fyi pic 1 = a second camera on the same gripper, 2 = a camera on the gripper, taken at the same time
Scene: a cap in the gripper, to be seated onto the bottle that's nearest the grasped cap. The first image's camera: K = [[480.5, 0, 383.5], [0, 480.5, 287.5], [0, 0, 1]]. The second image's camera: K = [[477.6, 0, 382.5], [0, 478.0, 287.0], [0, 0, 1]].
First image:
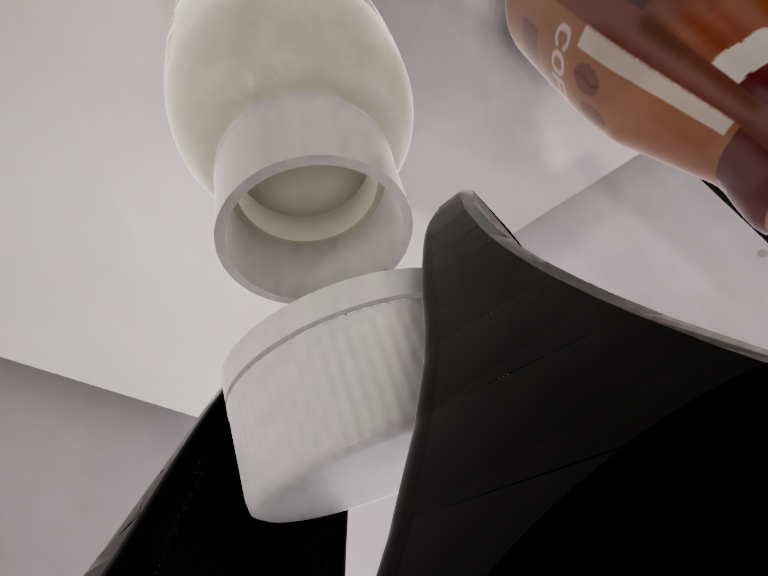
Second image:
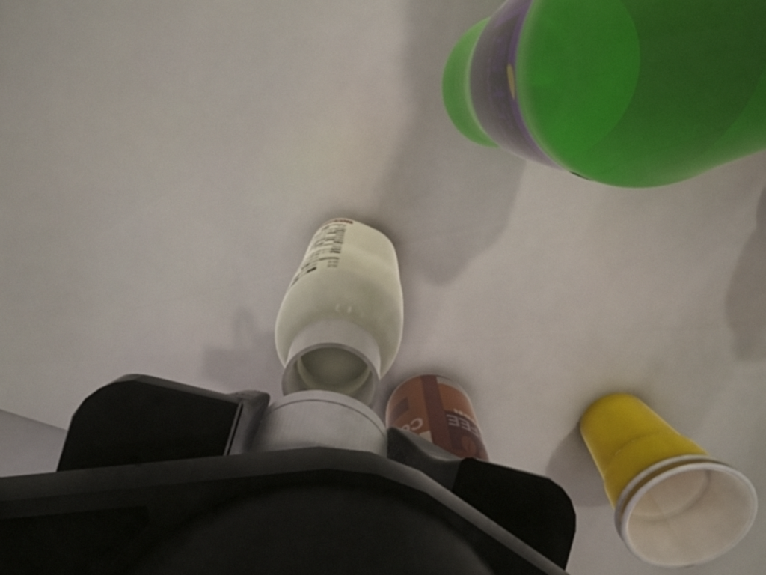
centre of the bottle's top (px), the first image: (317, 240)
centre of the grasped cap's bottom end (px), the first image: (360, 351)
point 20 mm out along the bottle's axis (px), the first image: (333, 334)
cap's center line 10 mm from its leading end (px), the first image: (382, 415)
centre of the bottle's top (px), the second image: (330, 386)
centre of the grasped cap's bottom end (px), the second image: (323, 438)
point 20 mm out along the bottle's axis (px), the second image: (325, 422)
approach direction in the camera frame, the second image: [-0.02, -0.35, 0.94]
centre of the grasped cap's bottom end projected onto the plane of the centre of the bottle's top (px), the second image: (329, 397)
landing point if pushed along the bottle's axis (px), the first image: (338, 249)

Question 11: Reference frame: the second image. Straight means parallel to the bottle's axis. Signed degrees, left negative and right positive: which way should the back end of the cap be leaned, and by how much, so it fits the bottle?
+2°

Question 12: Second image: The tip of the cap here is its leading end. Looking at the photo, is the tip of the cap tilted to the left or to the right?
To the right.

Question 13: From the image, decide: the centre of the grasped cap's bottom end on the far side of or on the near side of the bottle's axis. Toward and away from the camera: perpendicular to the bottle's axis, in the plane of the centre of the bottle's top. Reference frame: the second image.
far side

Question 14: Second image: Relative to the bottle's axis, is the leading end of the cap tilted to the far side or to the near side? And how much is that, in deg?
11 degrees to the near side
